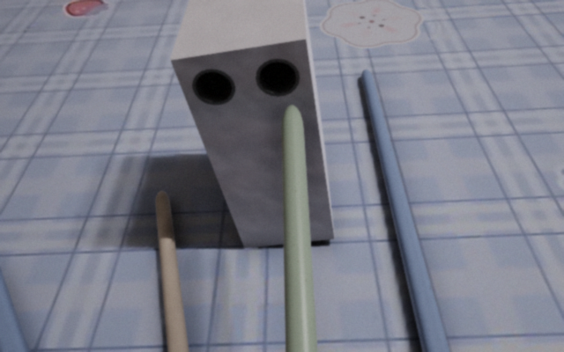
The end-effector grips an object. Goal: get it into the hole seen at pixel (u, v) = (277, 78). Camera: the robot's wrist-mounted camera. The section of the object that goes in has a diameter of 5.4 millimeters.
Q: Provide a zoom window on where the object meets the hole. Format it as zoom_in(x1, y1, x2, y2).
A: zoom_in(210, 30, 370, 190)
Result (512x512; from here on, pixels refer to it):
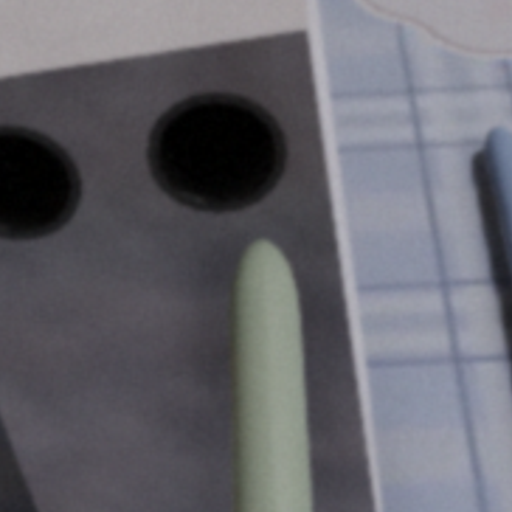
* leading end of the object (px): (261, 243)
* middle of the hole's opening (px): (217, 154)
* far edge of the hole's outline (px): (218, 203)
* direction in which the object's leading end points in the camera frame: [-0.02, -0.86, 0.51]
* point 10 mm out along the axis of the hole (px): (216, 235)
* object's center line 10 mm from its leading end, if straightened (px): (264, 327)
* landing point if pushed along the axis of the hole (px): (261, 231)
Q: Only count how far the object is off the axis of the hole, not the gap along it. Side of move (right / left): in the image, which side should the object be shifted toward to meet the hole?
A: Left
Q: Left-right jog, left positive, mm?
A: 3.2 mm
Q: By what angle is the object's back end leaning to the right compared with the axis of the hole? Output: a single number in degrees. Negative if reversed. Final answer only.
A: 1
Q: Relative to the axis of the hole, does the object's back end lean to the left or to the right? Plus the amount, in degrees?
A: right, 1°
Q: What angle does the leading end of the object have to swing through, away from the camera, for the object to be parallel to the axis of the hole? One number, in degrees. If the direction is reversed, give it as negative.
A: 14
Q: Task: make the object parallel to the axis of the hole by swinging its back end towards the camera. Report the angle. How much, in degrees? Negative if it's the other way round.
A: 14
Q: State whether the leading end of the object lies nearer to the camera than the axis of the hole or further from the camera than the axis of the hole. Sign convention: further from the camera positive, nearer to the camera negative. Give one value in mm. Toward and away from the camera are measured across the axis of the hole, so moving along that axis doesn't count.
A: 6.9
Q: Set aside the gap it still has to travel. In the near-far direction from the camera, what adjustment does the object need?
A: Move it nearer the camera.
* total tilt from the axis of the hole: 14°
